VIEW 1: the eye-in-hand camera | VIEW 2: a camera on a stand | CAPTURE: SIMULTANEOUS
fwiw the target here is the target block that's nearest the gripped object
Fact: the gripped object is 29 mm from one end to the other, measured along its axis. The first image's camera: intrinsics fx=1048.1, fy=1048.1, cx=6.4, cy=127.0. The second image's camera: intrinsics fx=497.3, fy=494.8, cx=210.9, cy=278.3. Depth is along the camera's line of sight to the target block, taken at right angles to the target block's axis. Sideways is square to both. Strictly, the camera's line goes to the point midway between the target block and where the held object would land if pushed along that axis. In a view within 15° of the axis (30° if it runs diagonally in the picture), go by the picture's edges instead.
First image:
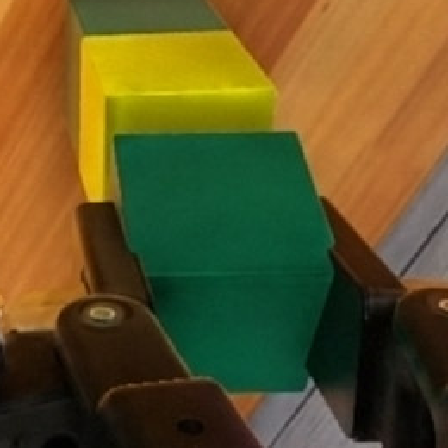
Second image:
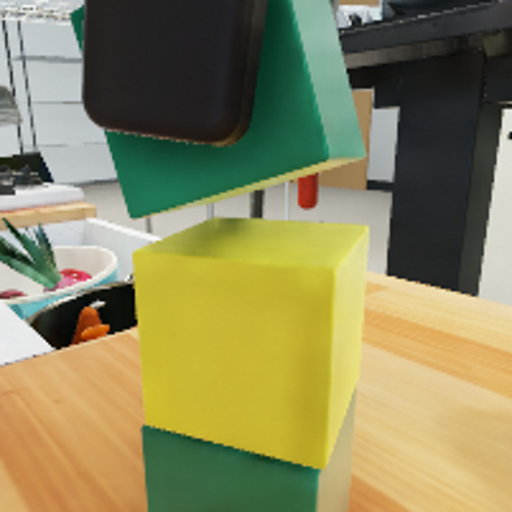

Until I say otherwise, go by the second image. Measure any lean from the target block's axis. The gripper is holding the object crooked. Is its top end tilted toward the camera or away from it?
away
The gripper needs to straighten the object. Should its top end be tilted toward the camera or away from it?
toward
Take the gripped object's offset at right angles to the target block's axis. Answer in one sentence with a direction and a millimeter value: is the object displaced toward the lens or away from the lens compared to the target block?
It is displaced 1 mm away from the lens.
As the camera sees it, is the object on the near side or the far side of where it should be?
the far side
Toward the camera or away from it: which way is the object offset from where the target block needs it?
Away
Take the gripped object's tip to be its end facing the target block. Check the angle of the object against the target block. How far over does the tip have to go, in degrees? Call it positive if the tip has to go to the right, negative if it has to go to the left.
-14.9°
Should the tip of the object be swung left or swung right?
It should be swung left.
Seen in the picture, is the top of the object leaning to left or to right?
left
